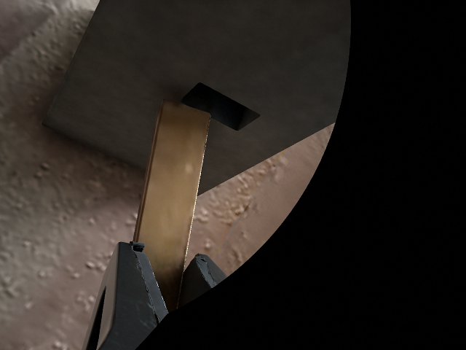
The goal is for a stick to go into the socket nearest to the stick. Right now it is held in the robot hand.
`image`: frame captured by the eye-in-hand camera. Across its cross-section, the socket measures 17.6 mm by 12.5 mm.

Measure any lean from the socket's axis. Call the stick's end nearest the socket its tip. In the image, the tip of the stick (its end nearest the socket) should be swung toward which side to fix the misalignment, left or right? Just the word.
right
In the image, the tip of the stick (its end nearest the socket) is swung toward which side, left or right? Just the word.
left
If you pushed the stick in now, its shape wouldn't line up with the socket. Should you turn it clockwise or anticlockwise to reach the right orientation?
Turn it clockwise.
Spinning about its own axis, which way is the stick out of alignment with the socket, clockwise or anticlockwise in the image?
It's out anticlockwise.
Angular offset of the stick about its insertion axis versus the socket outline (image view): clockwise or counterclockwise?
counterclockwise
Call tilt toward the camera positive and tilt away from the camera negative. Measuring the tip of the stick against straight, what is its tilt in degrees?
+4°
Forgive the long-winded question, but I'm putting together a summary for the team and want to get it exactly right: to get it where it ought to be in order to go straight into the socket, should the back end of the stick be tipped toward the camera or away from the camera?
Toward
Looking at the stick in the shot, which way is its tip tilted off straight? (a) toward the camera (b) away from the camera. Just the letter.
a
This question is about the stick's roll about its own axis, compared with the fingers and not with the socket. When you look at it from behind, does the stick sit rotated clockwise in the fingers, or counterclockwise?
counterclockwise
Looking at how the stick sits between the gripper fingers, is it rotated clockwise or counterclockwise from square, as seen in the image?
Counterclockwise
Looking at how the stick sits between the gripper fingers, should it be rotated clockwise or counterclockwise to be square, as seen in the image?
Clockwise
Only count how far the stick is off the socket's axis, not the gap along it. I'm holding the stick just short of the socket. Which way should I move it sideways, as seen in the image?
Right.
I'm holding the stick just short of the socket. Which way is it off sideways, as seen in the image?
Left.
